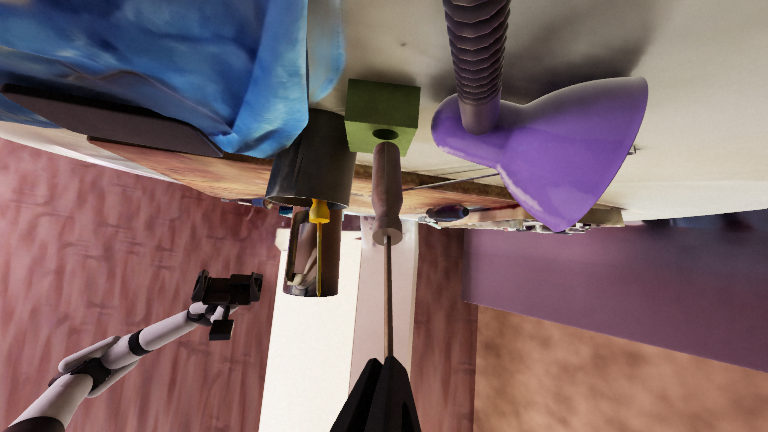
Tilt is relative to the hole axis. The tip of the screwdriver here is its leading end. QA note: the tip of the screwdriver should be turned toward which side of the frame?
Right
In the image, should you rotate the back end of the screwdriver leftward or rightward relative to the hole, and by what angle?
Leftward, 3°
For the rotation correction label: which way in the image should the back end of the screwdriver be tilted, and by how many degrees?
Left, 3°
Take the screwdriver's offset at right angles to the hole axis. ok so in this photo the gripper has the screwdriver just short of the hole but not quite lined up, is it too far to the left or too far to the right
too far to the right
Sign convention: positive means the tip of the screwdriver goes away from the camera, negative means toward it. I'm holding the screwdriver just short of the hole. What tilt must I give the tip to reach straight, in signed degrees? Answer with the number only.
-35
